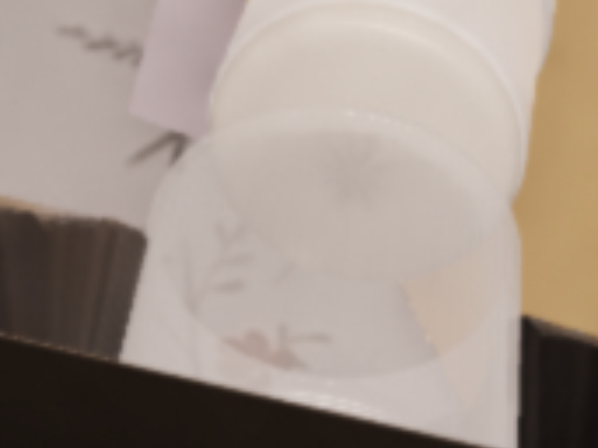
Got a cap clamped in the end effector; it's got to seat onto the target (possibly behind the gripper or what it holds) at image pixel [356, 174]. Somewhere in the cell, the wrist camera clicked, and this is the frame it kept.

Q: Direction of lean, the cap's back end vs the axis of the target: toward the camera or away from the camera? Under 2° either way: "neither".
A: Away
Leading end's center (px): [333, 255]
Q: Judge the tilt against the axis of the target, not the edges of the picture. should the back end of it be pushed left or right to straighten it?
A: left
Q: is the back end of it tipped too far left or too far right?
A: right
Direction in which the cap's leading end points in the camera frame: [0.08, -0.73, 0.68]
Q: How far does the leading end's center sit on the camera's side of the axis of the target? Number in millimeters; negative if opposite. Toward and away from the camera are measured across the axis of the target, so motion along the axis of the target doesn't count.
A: -3.8
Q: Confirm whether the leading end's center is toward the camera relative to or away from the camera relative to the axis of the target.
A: Away
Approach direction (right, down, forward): [0.16, -0.65, 0.74]
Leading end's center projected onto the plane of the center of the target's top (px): [343, 217]
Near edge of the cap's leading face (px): [373, 107]
